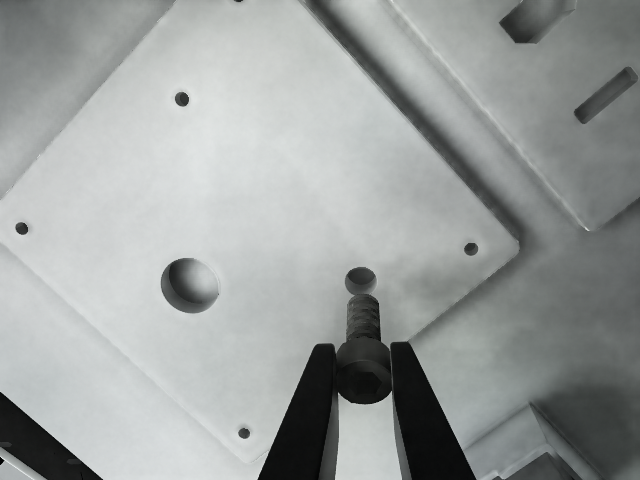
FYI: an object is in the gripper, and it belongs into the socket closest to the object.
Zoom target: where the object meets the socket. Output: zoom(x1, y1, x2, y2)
zoom(290, 250, 450, 410)
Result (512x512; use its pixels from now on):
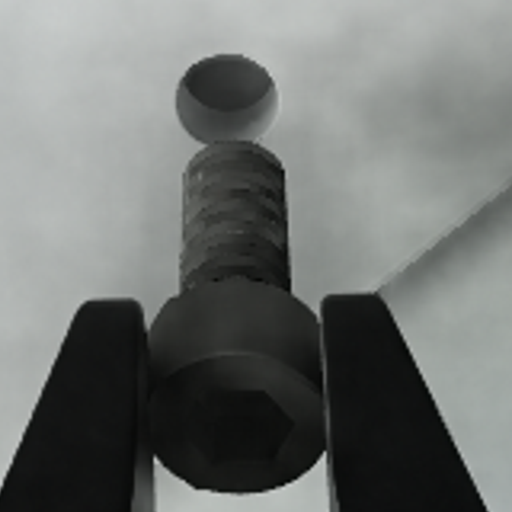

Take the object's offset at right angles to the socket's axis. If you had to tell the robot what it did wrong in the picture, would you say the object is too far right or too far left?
I'd say it's too far right.

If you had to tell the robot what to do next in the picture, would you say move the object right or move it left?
I'd say move it left.

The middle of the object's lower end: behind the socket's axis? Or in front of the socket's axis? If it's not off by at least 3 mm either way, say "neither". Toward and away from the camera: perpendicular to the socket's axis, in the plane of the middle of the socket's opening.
neither

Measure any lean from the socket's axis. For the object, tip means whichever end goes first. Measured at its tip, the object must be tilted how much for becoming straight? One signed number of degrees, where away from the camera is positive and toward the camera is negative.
+12°

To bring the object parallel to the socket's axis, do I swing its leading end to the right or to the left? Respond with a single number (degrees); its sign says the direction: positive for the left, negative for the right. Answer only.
-1
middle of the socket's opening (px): (227, 102)
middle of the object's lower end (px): (233, 177)
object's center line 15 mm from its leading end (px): (235, 298)
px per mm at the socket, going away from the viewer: 10.5
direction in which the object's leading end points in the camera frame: [0.06, -0.49, 0.87]
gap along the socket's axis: 17.4 mm
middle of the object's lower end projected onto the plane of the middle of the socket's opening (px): (234, 98)
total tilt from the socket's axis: 12 deg
